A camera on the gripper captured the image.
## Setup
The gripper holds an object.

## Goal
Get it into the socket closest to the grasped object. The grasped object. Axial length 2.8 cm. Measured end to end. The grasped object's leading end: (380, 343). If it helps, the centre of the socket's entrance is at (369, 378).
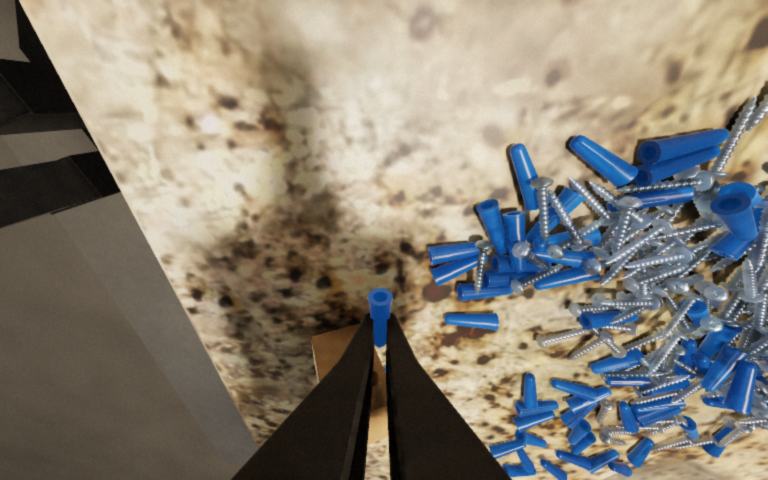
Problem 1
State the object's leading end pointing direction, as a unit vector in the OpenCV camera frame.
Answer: [-0.01, 0.84, 0.54]
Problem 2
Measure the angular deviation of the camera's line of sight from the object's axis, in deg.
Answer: 36°
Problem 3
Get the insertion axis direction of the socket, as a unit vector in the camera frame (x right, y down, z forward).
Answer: [-0.03, 0.89, 0.46]
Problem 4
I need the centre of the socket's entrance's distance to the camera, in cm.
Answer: 13.8 cm
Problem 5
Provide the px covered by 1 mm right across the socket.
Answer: 2.1
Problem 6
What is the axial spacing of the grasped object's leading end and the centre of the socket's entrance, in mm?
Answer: 22.3 mm
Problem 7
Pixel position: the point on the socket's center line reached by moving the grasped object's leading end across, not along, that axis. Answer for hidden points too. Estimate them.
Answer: (370, 345)
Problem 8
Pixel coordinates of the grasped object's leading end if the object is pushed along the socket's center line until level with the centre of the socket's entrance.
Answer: (379, 376)
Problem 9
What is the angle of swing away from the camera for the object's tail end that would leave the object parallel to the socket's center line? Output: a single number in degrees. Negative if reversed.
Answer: 5
